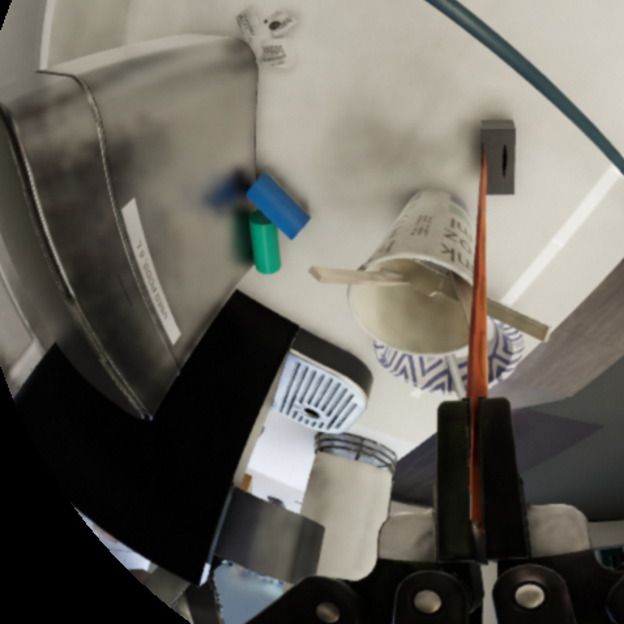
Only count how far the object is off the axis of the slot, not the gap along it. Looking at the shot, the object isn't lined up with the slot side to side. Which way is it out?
Left
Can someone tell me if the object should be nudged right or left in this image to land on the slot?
It should be nudged right.
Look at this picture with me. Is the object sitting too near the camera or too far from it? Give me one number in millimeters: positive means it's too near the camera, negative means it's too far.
+3.1 mm
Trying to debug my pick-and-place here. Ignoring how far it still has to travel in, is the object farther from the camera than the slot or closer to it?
Closer
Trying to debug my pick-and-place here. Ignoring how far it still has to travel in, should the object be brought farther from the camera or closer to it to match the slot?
Farther
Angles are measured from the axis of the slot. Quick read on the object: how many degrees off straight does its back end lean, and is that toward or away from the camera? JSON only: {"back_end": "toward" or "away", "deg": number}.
{"back_end": "toward", "deg": 1.7}
